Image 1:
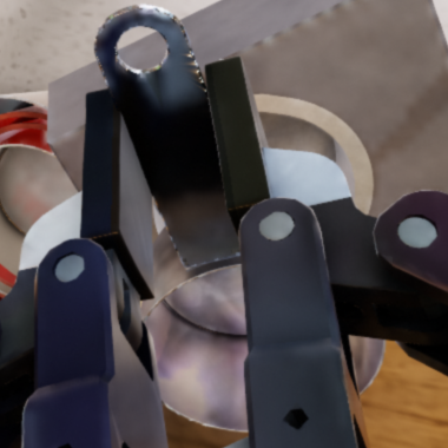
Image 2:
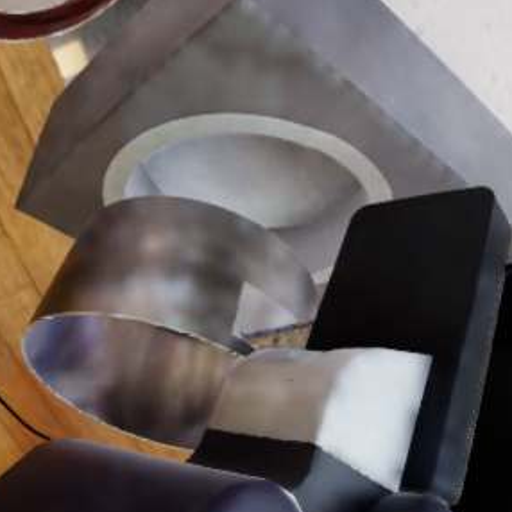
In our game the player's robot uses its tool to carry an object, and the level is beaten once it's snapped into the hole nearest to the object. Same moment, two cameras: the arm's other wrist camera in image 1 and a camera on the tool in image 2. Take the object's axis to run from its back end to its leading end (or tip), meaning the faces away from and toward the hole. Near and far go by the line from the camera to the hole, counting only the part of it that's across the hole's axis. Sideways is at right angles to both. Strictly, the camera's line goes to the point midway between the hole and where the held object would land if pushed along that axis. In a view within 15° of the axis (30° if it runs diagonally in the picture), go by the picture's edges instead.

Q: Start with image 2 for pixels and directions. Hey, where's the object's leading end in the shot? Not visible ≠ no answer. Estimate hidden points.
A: [196, 277]
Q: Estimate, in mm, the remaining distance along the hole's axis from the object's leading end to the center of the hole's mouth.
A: 17 mm
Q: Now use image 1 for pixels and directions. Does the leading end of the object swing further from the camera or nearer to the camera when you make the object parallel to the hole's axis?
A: Further
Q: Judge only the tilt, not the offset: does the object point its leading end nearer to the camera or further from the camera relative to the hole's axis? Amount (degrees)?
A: 3° nearer
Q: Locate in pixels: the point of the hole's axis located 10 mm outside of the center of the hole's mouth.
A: [262, 224]
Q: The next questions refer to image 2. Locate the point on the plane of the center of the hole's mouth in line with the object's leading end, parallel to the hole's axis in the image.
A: [206, 209]
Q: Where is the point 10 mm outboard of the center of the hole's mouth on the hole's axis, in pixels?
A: [243, 254]
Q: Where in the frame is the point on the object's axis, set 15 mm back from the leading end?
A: [177, 339]
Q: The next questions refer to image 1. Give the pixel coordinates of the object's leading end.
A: [247, 267]
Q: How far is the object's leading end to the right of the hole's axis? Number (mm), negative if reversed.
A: -8
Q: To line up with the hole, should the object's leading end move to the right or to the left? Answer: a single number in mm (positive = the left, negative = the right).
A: -8
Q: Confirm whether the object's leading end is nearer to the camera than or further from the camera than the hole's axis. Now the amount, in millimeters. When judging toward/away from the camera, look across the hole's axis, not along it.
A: 6 mm further
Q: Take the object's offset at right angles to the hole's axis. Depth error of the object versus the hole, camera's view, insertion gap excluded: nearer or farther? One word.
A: farther
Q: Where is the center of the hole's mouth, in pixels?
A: [254, 202]
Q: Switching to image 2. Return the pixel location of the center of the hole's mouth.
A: [247, 216]
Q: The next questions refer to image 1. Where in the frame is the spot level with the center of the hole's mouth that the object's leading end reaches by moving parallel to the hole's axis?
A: [234, 226]
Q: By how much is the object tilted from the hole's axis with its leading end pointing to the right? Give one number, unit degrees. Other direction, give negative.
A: 8
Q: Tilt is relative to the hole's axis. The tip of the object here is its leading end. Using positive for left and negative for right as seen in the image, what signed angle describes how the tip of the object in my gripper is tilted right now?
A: -8°
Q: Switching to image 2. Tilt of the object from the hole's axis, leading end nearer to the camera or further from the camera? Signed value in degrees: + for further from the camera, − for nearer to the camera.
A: 3
